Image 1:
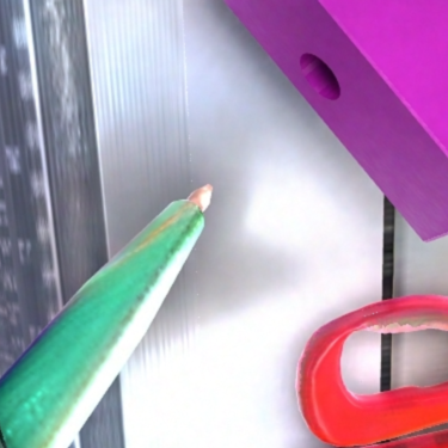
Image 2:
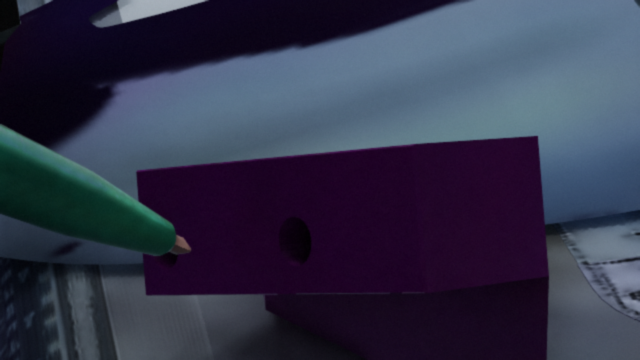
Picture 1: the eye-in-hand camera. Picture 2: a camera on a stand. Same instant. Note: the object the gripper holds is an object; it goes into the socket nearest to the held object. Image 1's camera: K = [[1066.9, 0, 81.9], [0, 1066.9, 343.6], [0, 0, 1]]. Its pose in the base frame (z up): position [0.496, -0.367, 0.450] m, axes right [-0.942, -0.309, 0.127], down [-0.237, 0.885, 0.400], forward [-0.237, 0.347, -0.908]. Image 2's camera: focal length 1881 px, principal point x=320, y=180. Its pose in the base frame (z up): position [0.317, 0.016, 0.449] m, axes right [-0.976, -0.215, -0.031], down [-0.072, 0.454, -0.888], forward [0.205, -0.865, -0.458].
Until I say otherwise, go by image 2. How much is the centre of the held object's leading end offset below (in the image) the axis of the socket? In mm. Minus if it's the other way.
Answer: -0.6
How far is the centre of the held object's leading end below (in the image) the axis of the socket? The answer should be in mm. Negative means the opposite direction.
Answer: -0.6
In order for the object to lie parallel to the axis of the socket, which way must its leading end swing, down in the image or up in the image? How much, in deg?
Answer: up, 20°
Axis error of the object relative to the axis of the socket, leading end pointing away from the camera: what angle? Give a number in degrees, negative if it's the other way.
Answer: 12
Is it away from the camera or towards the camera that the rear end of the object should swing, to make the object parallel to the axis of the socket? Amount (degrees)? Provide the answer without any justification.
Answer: away, 12°
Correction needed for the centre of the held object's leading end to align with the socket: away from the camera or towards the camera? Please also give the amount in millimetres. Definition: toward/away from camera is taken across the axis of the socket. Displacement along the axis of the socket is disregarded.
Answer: away, 2.8 mm
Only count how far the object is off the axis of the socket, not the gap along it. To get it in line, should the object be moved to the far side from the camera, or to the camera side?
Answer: To the far side from the camera, 2.8 mm.
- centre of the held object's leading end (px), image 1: x=209, y=186
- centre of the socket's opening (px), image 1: x=319, y=76
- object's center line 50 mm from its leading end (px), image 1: x=72, y=363
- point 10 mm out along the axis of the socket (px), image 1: x=283, y=106
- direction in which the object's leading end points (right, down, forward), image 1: [0.55, -0.70, 0.46]
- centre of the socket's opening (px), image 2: x=294, y=241
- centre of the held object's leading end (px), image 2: x=189, y=250
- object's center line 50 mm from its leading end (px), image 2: x=26, y=180
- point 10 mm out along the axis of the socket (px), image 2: x=261, y=244
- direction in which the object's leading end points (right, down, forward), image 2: [0.60, 0.30, 0.74]
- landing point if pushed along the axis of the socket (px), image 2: x=302, y=238
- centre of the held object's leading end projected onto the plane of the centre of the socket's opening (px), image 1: x=329, y=86
